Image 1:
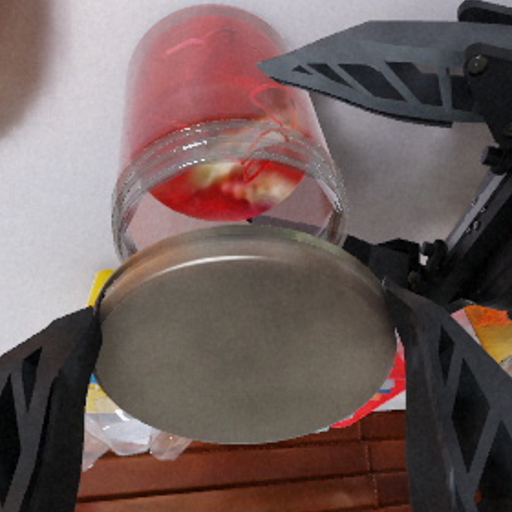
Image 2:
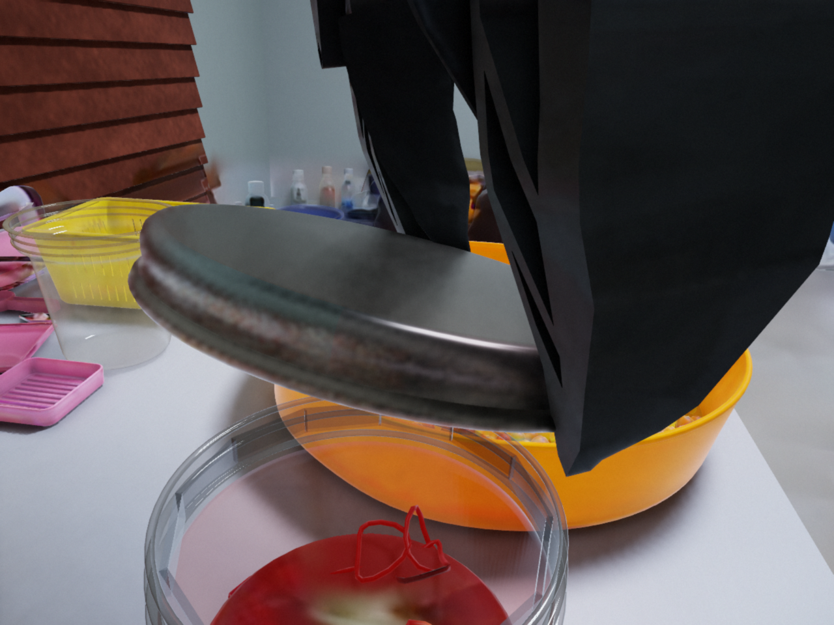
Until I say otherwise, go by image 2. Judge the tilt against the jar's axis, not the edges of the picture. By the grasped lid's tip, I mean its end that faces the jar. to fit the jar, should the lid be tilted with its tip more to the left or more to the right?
right
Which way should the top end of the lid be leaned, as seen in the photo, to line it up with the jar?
Left
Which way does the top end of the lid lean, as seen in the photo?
Right
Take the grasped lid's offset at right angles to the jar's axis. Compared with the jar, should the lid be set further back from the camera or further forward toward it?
Further forward
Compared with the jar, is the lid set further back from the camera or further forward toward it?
Further back
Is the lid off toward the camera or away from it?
away
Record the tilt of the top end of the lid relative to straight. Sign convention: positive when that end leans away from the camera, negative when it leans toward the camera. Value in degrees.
9°
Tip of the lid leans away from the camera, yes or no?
No
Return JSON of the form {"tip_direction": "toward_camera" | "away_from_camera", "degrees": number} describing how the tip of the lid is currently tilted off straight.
{"tip_direction": "toward_camera", "degrees": 9}
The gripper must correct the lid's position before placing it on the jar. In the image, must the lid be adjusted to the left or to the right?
To the left
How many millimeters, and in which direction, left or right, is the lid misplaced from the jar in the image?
4.3 mm, right
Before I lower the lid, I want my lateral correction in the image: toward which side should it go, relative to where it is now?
The left.
